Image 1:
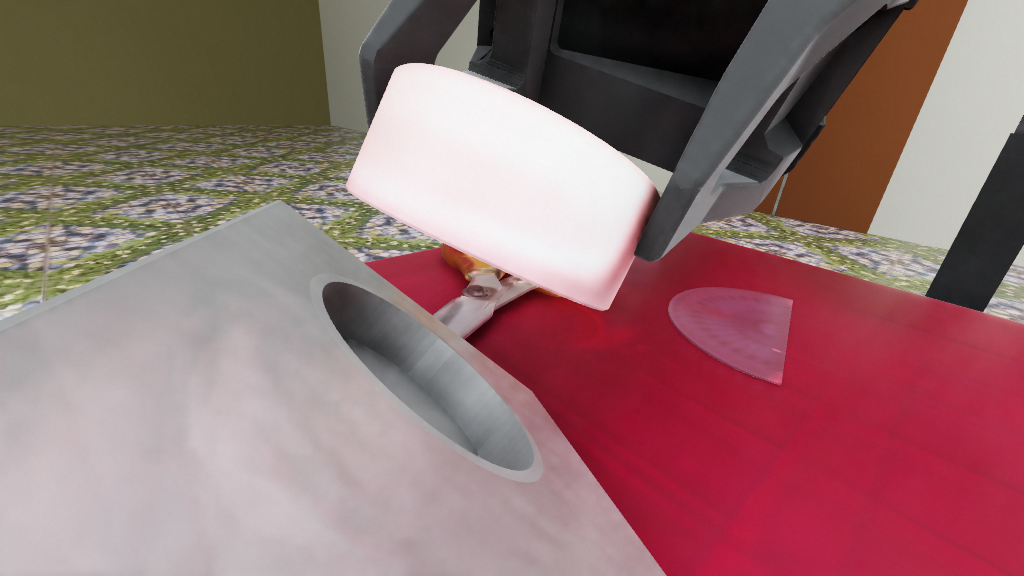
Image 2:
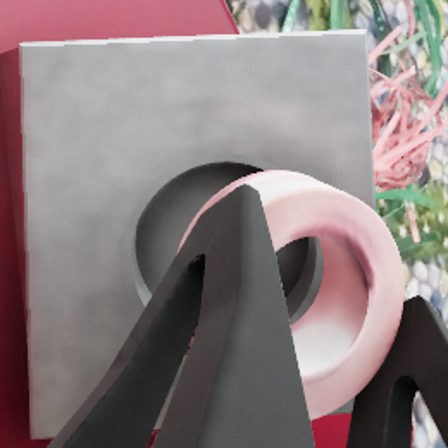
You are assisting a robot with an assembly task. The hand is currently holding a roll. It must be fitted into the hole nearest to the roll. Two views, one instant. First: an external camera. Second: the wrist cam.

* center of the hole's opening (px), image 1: (435,368)
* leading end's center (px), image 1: (481,250)
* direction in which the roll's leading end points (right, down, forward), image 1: [-0.43, 0.90, 0.10]
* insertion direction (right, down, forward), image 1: [-0.66, 0.75, -0.01]
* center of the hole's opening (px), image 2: (224,254)
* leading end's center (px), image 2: (270,272)
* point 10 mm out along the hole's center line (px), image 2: (226,269)
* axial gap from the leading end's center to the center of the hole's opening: 20.8 mm
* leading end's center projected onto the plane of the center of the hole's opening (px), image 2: (260,242)
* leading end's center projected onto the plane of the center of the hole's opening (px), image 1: (396,346)
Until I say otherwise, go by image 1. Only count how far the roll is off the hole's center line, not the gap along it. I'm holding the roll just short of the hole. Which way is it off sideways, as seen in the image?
Left.
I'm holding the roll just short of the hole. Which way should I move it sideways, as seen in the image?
Right.
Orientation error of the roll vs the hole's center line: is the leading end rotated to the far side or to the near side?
far side
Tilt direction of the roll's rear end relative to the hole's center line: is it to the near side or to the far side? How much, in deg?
near side, 5°
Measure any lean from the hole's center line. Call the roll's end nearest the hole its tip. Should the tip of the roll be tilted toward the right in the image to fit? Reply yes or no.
no
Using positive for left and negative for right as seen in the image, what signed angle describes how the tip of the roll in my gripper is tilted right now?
-16°
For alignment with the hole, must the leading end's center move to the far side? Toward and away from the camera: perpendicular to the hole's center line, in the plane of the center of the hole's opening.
yes
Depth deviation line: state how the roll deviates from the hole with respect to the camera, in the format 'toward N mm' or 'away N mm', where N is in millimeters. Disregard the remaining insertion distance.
toward 5.7 mm
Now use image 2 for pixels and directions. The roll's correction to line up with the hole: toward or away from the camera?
Away
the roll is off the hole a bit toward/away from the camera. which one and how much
toward, 0.9 mm
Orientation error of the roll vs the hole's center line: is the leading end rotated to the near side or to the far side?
near side
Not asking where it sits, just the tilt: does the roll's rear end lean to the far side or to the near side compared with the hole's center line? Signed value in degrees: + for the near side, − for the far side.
-4
